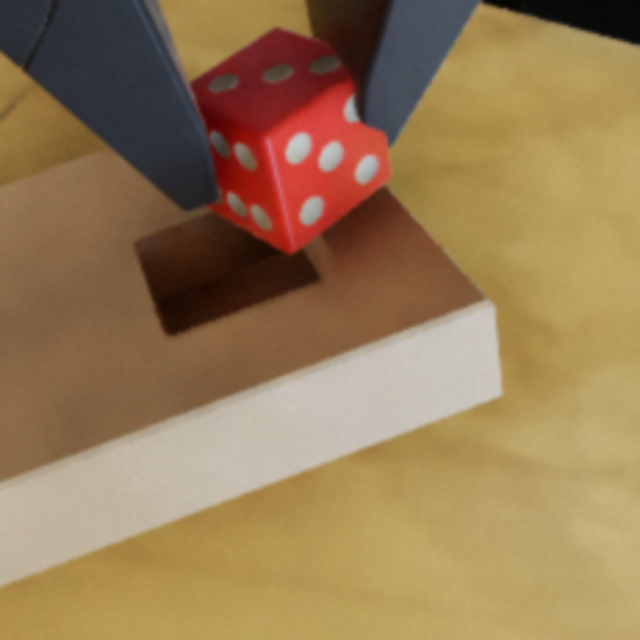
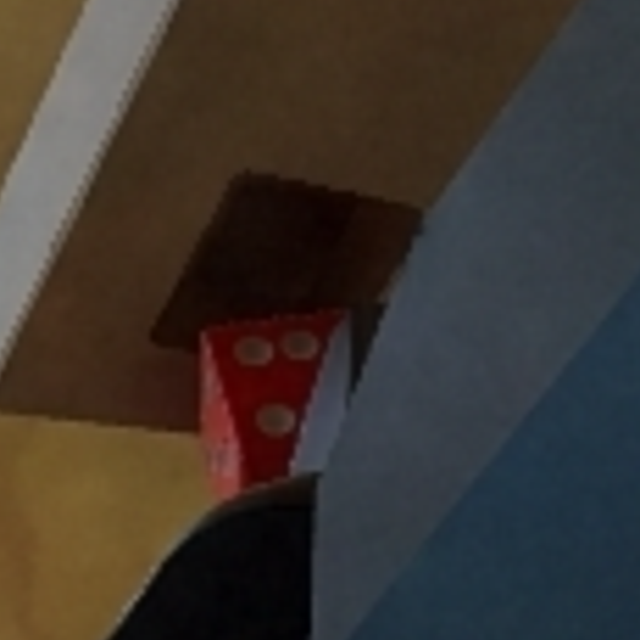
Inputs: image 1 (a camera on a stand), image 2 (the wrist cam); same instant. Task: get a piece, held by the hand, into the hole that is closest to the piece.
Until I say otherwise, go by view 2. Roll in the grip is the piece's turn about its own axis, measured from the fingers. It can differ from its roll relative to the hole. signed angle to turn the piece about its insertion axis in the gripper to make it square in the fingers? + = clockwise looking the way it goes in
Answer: +29°
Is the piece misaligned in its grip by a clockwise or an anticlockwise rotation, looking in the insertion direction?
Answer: Anticlockwise
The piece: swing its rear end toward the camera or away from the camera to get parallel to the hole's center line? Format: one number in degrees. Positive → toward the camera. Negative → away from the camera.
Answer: -2
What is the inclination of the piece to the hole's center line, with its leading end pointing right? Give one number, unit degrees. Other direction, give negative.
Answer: 2
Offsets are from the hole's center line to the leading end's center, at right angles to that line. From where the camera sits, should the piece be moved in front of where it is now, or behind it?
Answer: in front
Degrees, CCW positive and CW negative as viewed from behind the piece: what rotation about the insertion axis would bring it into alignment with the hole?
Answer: -24°
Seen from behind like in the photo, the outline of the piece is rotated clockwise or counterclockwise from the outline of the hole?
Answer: counterclockwise
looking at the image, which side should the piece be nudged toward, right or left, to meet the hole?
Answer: right
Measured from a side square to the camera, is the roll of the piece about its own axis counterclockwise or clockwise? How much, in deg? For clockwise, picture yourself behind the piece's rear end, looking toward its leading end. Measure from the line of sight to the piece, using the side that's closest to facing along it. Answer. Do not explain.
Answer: clockwise, 13 degrees
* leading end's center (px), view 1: (295, 193)
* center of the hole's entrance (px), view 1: (231, 255)
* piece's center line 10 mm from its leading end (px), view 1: (279, 114)
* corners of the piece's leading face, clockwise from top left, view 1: (197, 209), (299, 136), (398, 177), (291, 259)
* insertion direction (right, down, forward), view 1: [0.26, 0.79, 0.56]
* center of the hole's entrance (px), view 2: (287, 277)
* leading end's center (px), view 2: (287, 380)
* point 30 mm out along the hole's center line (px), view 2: (398, 569)
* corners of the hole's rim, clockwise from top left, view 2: (236, 169), (435, 204), (332, 374), (141, 348)
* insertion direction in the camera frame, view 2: [-0.27, -0.75, 0.61]
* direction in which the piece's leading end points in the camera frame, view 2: [-0.24, -0.74, 0.63]
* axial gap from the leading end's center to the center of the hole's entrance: 2.0 mm
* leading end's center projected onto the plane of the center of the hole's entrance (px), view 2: (281, 363)
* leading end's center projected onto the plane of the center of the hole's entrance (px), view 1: (299, 208)
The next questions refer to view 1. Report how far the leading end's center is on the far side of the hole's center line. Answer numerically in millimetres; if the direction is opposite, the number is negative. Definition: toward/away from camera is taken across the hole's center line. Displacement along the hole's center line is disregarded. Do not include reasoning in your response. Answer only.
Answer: 5.4
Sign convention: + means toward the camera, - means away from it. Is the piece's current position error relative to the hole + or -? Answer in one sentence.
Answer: The error is -.
